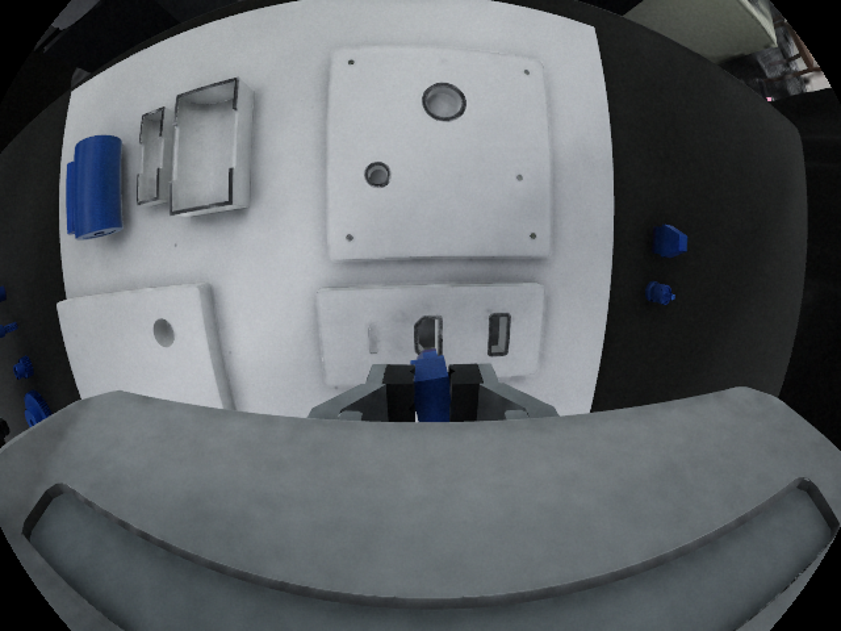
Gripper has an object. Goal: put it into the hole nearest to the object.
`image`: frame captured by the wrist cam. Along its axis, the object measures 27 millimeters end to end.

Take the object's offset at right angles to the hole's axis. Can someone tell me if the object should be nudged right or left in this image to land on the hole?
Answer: It should be nudged right.

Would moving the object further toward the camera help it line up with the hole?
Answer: Yes

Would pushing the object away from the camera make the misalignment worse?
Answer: Yes

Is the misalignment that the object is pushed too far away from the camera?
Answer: Yes

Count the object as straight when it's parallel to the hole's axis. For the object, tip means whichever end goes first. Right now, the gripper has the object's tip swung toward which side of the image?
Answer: Right
